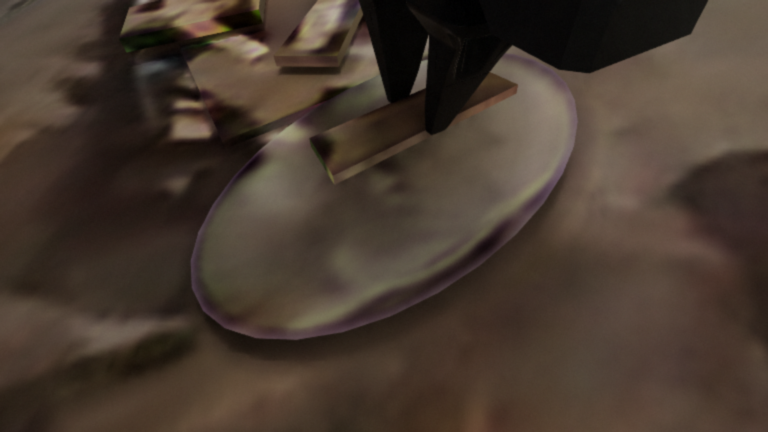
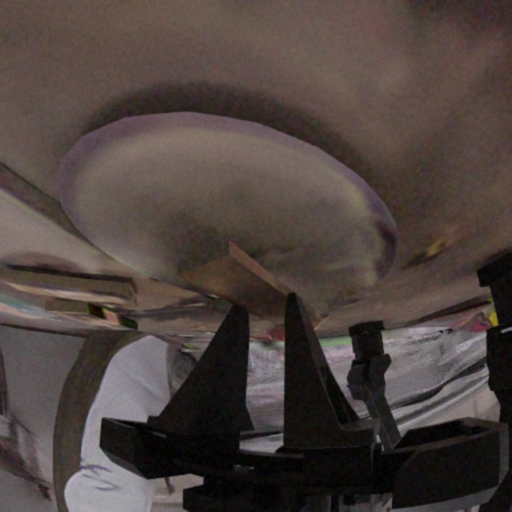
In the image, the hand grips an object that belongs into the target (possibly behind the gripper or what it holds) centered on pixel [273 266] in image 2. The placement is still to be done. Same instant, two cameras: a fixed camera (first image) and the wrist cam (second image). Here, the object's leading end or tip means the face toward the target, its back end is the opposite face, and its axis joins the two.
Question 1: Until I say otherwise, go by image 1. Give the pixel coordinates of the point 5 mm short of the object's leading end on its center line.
[415, 112]
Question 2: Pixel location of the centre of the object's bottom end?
[415, 120]
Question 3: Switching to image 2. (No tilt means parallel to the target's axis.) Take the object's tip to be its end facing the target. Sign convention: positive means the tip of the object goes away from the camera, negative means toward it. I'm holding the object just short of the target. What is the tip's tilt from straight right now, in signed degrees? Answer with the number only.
3
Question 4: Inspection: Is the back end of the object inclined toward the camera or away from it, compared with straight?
The back end is inclined 3° toward the camera.
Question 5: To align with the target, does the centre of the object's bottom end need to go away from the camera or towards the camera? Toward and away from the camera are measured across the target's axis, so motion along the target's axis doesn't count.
away
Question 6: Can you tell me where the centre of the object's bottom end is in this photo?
[265, 295]
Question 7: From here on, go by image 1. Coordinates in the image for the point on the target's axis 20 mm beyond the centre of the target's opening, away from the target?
[398, 132]
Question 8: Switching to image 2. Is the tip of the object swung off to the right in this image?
Yes.
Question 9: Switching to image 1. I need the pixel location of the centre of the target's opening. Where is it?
[400, 160]
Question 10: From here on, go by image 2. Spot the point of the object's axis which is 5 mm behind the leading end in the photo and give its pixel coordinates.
[266, 304]
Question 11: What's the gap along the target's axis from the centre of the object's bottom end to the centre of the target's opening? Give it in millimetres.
20.8 mm
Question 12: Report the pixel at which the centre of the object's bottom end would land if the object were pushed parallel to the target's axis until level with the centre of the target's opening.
[263, 260]
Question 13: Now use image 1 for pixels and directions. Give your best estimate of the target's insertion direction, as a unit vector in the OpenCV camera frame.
[0.09, 0.64, 0.77]
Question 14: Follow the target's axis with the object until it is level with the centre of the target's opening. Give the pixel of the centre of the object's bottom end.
[416, 150]
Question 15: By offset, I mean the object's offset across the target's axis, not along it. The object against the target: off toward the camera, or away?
away
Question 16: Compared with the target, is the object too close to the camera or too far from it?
Too far
